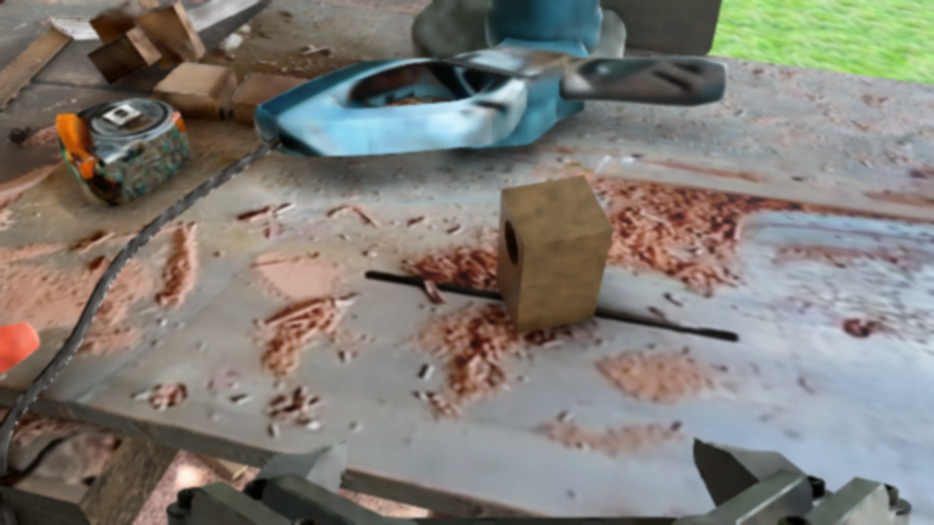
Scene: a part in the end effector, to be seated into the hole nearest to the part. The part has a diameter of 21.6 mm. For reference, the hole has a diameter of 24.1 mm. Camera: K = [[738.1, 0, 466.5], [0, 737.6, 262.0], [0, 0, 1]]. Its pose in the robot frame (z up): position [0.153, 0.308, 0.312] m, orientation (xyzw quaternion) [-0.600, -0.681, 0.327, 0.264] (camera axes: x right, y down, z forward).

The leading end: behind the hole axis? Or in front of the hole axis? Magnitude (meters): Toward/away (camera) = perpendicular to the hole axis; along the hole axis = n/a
Unclear from this view: somewhere between 0.0040 m in front and 0.0100 m behind. A closer look or another angle would help.
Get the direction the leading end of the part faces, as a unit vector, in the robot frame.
[-0.45, 0.86, 0.25]
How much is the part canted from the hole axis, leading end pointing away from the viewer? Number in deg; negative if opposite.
-6
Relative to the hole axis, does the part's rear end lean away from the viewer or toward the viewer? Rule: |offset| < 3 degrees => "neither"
away
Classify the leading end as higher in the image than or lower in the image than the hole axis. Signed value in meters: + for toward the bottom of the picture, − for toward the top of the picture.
+0.0005
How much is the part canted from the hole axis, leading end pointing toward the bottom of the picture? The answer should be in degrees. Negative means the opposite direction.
-14
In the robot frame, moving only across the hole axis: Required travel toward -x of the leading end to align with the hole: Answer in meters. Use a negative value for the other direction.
+0.0001
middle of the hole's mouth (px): [511, 242]
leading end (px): [29, 335]
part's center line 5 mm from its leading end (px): [19, 339]
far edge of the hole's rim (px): [506, 243]
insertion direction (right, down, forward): [0.97, -0.19, 0.17]
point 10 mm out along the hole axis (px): [492, 246]
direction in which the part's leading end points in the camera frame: [0.90, -0.42, 0.06]
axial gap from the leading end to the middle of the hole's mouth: 0.2356 m
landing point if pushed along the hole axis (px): [511, 243]
